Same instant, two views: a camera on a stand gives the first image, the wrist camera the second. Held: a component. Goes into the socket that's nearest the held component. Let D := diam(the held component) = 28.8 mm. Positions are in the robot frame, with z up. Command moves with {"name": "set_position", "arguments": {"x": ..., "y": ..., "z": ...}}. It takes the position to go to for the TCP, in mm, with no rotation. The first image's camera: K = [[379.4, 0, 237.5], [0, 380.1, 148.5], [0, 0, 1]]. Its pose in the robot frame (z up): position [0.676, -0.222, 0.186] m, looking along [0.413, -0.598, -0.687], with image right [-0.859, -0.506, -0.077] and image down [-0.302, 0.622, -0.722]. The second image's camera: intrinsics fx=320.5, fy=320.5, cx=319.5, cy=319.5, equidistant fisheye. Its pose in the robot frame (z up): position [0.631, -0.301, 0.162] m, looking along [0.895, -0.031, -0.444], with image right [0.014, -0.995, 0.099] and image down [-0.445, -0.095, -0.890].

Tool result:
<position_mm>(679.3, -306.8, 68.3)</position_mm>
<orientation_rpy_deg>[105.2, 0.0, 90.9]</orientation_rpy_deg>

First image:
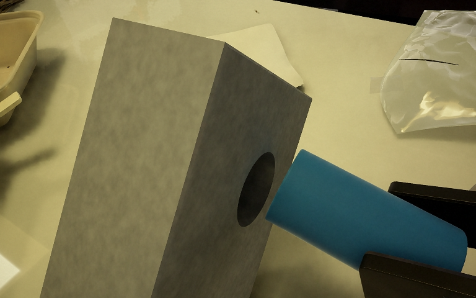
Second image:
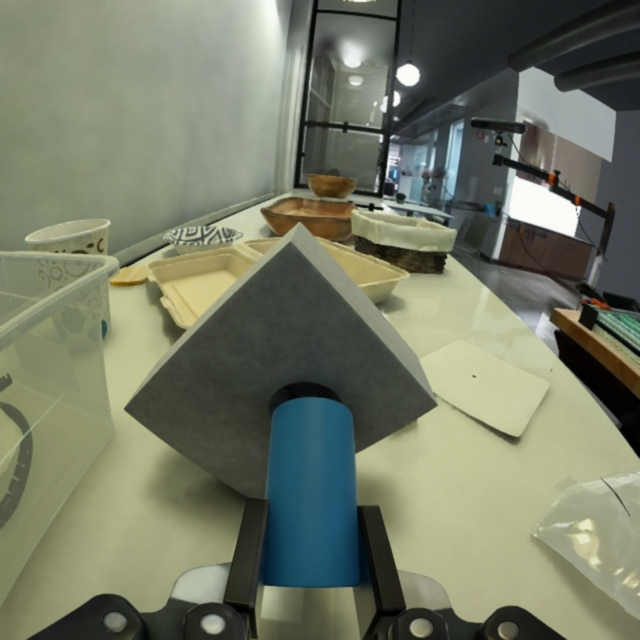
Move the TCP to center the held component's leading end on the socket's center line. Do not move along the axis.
{"name": "set_position", "arguments": {"x": 679.3, "y": -304.4, "z": 62.3}}
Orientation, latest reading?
[105.2, 0.0, 90.9]
